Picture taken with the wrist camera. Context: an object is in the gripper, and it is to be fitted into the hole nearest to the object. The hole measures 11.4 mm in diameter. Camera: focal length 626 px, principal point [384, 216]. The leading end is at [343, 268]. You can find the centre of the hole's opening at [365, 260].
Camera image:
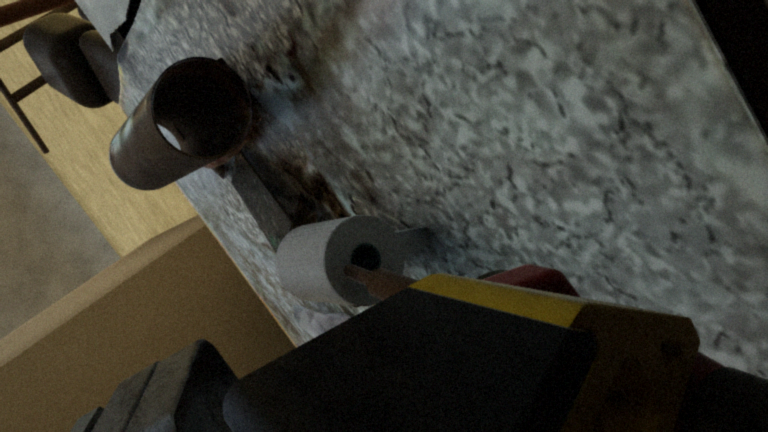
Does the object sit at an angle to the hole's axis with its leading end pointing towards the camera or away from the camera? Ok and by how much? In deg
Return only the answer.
3 degrees away

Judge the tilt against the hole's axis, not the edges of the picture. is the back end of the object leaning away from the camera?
no

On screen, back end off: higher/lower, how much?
Lower, 9°

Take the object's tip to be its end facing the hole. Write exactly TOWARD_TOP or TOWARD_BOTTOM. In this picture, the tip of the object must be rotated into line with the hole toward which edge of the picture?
TOWARD_BOTTOM

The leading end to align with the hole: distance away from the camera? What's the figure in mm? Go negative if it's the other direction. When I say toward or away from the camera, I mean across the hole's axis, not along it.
9.8

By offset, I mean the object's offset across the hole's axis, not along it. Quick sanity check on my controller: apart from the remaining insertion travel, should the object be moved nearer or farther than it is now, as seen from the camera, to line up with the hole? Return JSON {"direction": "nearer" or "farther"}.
{"direction": "farther"}
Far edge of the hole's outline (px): [379, 259]
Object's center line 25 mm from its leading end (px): [371, 279]
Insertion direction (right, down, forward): [-0.48, 0.08, 0.87]
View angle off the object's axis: 23 degrees
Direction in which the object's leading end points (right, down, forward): [-0.43, -0.07, 0.90]

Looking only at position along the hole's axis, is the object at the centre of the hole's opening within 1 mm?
Yes
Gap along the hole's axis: 0.7 mm
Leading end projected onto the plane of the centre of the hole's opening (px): [342, 268]
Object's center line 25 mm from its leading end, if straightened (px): [374, 267]
